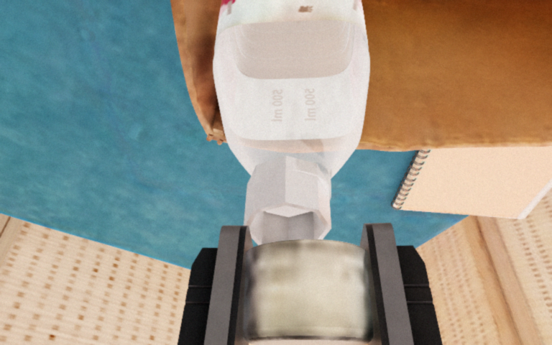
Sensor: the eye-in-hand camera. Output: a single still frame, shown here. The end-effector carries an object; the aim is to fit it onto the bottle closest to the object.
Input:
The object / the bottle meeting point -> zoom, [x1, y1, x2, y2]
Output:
[150, 55, 440, 345]
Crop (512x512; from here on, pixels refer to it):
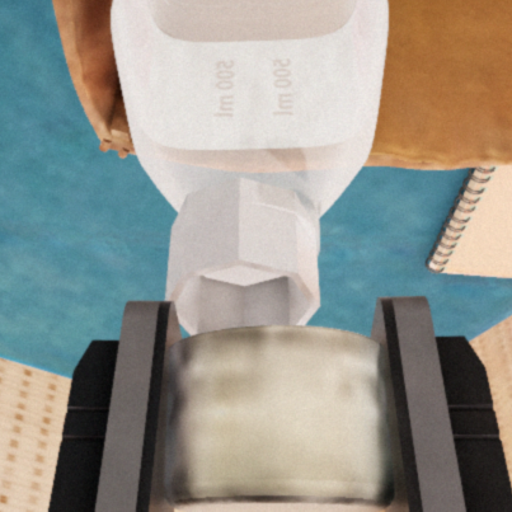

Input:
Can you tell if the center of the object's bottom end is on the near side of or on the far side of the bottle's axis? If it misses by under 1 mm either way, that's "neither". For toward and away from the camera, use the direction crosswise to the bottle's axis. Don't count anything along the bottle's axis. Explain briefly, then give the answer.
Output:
Leading end at (275, 355), bottle at (242, 306)
Gap along the axis ≈ 14.7 mm
Pushed straight on, it lands at (272, 274)
Its miss has a component of 31.5 px to the near side
Scale that way ≈ 3.47 px/mm
Offset = 31.5 / 3.47 = 9.1 mm
Final answer: near side

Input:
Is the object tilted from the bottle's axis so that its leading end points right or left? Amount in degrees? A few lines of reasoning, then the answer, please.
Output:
Leading end at (275, 355)
20 mm back along its center line: (278, 499)
If it were straight, that would be at (279, 489)
The difference has a component of 0.0 px left
At about 7.47 px/mm, that's 0.0 / 7.47 = 0.0 mm
Its back end leans asin(0.0 / 20) = 0° that way
Final answer: 0 deg

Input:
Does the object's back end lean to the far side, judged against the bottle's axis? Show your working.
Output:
If it were straight, the object would be seen about 60° from end-on
It's seen about 76° from end-on
Its back end leans 76 - 60 = 16° to the far side, so its leading end points to the near side
Final answer: yes

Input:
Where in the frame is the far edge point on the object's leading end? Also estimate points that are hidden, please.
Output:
(273, 379)

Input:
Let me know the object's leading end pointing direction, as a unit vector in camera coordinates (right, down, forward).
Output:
[0.01, -0.90, 0.43]

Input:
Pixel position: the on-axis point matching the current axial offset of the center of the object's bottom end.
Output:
(241, 385)
